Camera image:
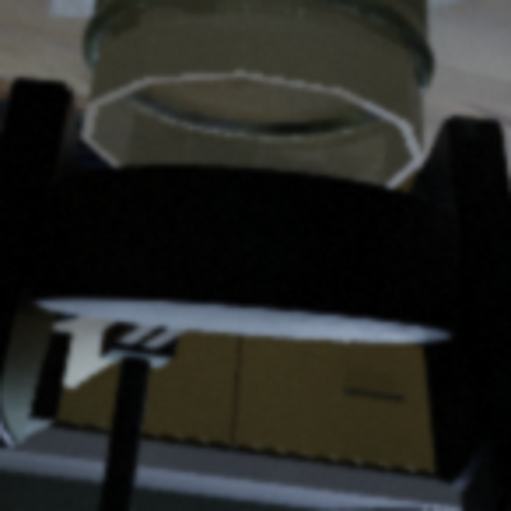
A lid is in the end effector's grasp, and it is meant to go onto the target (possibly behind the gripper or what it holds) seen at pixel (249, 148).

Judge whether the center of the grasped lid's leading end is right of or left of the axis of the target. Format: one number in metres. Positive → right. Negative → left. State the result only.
0.0006
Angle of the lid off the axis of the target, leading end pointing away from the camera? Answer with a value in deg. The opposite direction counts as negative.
-8
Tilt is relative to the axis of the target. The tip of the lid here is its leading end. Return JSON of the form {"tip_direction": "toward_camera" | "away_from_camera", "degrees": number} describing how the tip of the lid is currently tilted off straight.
{"tip_direction": "toward_camera", "degrees": 8}
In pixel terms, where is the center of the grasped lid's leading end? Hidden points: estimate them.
(249, 207)
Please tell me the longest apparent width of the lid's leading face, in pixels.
412 px
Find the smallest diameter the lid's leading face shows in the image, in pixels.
76 px
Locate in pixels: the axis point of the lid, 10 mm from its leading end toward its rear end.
(242, 293)
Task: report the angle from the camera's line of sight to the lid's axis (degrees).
80°
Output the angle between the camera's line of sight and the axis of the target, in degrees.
69°
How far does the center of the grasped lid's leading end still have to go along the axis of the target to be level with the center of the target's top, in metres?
0.0075 m
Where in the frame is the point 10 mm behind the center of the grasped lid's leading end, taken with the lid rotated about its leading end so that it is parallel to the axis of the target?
(242, 291)
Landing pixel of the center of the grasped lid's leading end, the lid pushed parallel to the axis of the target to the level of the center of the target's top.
(253, 149)
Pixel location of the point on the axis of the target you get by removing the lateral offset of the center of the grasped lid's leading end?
(244, 206)
